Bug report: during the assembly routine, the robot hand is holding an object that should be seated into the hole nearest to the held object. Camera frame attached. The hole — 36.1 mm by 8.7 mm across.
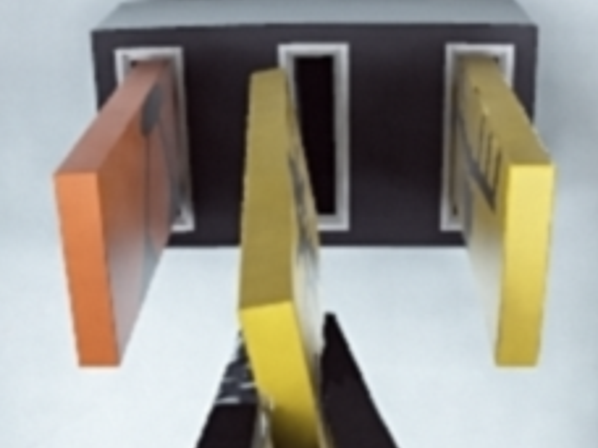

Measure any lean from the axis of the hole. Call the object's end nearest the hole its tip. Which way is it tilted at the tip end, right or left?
left

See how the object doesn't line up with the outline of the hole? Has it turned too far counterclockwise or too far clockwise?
counterclockwise

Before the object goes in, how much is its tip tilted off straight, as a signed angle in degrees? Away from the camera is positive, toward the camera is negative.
-3°

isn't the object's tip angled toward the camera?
yes

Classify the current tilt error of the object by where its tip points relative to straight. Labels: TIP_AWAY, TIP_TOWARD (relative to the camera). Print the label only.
TIP_TOWARD

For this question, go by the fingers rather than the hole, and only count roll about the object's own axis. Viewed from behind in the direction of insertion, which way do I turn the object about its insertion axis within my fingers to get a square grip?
Clockwise

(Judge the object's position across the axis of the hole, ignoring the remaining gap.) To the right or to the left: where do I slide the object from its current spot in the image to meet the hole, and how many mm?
To the right, 6.1 mm
